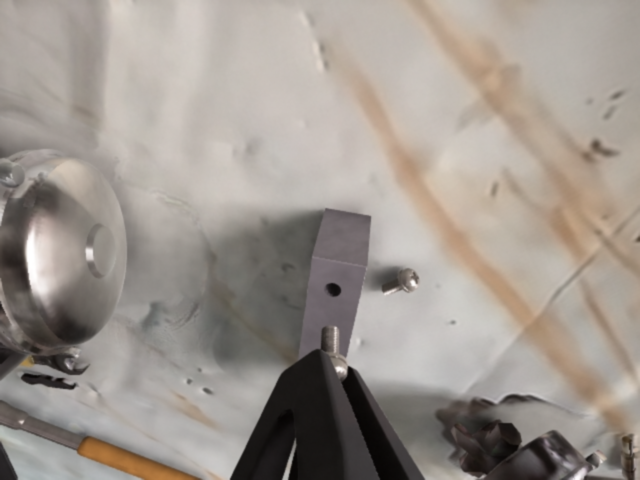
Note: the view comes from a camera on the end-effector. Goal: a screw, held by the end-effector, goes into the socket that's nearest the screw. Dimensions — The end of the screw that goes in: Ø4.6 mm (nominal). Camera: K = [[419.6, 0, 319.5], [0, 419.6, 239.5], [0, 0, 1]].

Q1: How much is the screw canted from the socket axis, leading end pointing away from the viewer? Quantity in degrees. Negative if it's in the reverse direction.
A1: -6.6
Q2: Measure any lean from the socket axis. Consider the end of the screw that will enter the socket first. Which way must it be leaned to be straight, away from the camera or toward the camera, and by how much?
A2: Away from the camera, 6.6°
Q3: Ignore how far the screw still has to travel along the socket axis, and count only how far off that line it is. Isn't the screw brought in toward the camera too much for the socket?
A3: Yes
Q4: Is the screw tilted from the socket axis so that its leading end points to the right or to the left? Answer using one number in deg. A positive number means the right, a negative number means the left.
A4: -6.6
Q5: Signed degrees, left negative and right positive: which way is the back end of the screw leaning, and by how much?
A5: +6.6°
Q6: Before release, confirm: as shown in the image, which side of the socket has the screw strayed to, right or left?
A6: Right
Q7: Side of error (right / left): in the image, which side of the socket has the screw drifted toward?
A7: Right
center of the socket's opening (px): [332, 289]
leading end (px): [330, 330]
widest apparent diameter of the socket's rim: 17 px
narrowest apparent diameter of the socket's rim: 13 px
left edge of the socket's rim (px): [323, 288]
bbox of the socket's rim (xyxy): [323, 282, 341, 296]
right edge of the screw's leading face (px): [339, 330]
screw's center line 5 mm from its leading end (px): [329, 345]
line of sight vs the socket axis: 39.2°
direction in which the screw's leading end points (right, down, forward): [0.04, -0.63, 0.77]
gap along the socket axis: 20.5 mm
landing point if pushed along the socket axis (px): [338, 282]
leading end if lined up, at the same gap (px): [323, 337]
